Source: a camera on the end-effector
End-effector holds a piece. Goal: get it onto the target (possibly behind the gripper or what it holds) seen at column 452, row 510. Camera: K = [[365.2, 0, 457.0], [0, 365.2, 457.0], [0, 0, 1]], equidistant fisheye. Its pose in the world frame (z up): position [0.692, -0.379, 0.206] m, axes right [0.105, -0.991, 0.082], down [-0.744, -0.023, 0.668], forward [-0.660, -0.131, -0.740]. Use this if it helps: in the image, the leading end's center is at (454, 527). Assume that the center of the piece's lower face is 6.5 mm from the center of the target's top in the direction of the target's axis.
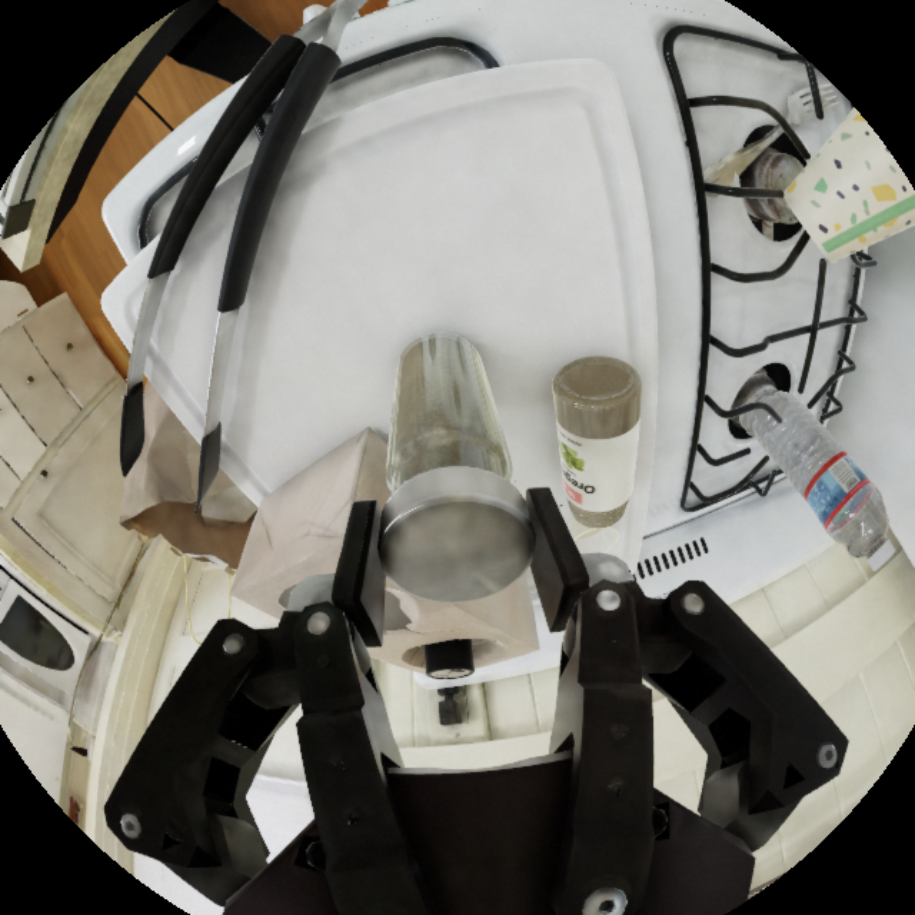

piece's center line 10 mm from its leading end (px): (457, 551)
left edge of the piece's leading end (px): (381, 533)
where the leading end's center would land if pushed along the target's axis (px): (453, 510)
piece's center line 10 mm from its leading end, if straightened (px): (457, 554)
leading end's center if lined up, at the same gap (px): (454, 526)

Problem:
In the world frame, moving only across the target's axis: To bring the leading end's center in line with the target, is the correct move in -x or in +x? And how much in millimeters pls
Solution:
0 mm

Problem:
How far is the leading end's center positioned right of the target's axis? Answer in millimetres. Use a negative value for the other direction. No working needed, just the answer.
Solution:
0

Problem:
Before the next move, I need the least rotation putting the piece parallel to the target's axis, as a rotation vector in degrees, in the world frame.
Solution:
[1, -9, 0]

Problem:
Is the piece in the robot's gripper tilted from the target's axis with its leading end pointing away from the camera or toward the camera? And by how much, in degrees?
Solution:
away, 9°

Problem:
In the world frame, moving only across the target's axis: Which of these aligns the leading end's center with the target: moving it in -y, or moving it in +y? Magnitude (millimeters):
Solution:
0 mm

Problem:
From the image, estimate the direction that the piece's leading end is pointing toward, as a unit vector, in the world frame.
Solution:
[-0.16, -0.02, -0.99]

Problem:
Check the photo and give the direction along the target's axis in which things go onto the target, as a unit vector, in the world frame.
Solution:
[0.00, 0.00, -1.00]
